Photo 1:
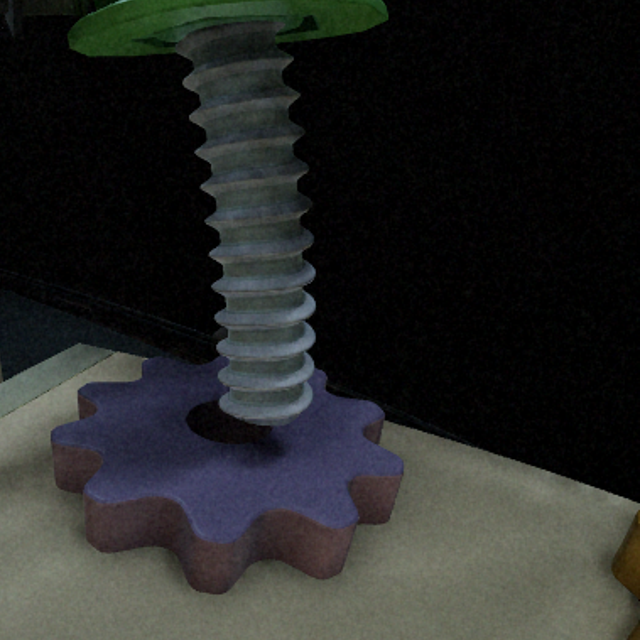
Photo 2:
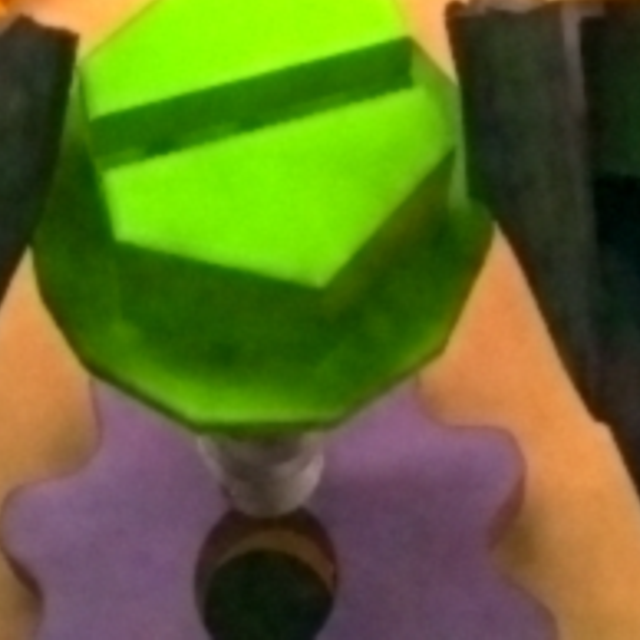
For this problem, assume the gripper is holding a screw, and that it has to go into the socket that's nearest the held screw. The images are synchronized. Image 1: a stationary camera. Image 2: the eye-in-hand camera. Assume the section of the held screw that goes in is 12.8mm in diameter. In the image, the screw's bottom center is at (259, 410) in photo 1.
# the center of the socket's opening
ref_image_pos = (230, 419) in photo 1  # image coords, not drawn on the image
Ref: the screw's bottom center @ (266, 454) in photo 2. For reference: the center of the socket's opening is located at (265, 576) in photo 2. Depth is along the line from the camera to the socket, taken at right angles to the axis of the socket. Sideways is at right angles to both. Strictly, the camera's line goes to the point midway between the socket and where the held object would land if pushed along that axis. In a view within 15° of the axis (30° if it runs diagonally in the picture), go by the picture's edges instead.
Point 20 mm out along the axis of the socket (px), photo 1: (235, 288)
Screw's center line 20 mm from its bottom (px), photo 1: (256, 261)
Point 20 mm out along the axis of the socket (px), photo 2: (245, 493)
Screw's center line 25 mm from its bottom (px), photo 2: (268, 332)
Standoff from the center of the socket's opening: 5.7 mm
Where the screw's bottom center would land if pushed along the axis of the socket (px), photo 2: (270, 478)
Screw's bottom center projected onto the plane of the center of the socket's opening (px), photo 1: (255, 447)

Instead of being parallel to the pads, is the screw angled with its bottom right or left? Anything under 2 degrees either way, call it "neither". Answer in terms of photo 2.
neither

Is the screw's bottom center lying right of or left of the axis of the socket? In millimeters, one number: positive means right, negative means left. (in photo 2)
2.5

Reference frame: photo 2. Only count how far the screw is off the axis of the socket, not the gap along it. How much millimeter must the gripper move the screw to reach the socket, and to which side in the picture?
2.5 mm to the left

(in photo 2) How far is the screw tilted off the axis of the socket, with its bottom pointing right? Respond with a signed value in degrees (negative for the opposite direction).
-5

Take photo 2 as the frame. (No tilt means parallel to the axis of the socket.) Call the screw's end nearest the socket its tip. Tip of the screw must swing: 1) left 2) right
2

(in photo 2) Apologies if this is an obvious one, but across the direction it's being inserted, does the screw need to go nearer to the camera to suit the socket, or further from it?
nearer

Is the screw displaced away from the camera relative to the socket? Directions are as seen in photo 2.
Yes

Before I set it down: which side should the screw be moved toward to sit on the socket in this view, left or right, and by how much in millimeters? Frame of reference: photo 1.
Left, 4.2 millimeters

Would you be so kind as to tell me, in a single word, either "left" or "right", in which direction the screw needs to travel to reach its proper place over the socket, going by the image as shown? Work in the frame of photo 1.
left

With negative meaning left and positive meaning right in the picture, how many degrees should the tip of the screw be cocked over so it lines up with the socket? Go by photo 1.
-4°

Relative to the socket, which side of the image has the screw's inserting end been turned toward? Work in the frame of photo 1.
Right
